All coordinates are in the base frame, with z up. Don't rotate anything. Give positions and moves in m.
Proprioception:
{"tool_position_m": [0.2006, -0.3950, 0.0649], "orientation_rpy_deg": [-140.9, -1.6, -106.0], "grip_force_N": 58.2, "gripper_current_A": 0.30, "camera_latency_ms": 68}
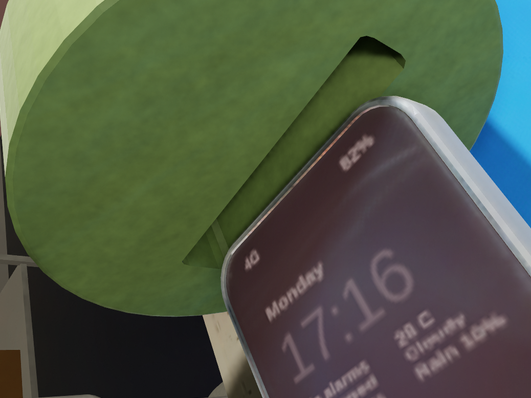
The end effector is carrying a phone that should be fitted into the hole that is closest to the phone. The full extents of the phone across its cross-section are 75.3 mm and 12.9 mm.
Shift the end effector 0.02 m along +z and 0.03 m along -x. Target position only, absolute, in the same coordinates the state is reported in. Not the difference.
[0.1706, -0.3950, 0.0849]
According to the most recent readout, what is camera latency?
68 ms
